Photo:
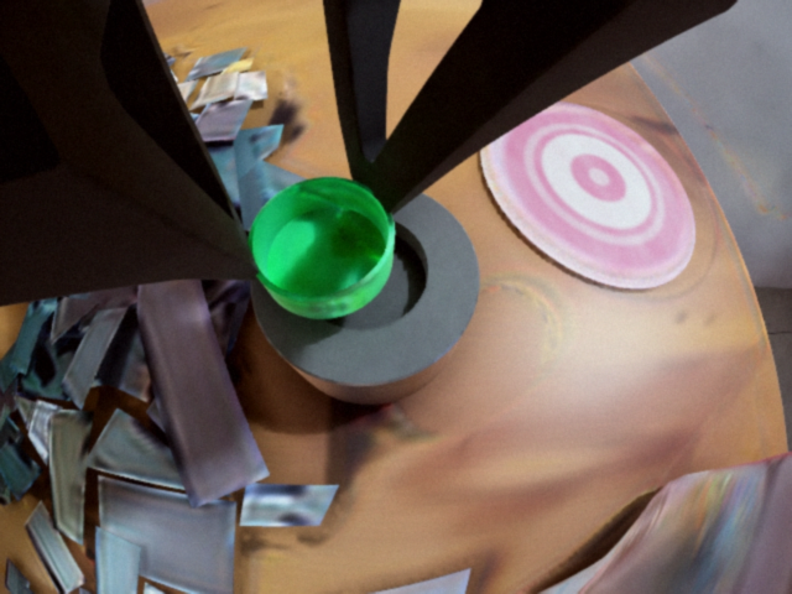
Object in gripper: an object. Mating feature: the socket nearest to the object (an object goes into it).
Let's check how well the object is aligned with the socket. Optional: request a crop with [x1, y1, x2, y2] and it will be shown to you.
[250, 100, 540, 390]
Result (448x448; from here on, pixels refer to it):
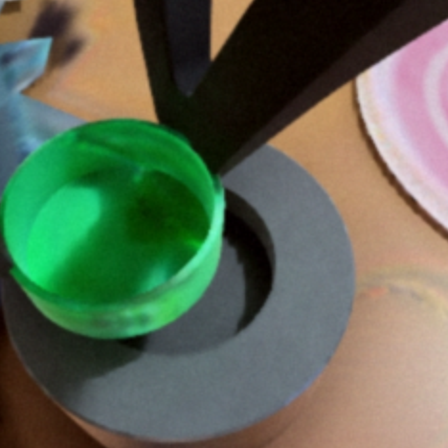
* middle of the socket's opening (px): [174, 259]
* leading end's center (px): [118, 245]
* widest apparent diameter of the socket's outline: 201 px
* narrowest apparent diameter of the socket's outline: 176 px
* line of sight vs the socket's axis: 29°
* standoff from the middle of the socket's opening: 6.8 mm
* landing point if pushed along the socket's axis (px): [126, 267]

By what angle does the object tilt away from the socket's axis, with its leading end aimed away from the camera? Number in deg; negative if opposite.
0

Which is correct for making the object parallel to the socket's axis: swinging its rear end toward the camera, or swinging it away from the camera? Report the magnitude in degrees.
0°
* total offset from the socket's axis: 7.6 mm
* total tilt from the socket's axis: 1°
